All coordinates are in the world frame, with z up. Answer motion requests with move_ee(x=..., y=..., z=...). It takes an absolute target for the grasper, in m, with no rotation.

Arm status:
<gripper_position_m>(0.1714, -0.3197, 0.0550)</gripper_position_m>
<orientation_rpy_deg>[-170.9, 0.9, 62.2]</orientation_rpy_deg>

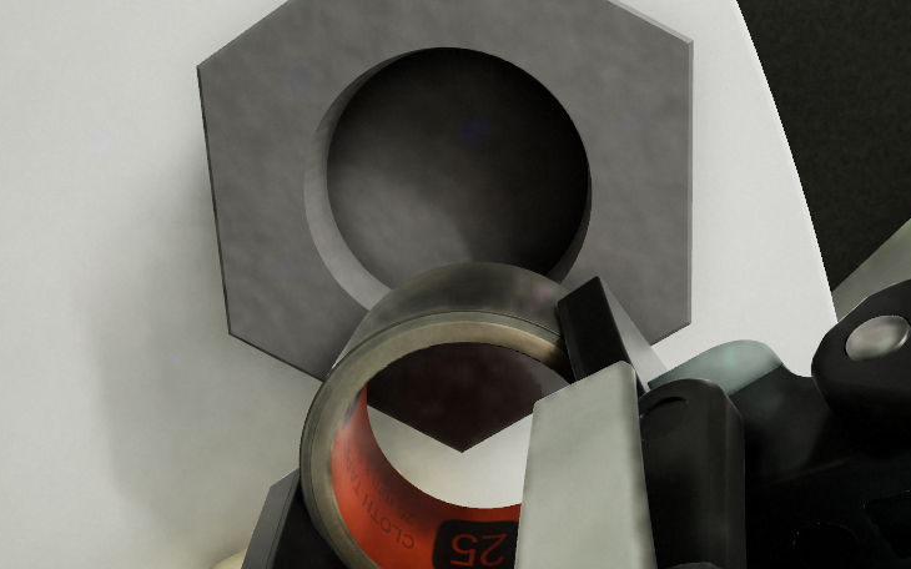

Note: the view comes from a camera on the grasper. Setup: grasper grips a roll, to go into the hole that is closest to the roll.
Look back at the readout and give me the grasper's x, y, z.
(0.1714, -0.3197, 0.0550)

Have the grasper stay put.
move_ee(x=0.1714, y=-0.3197, z=0.0550)
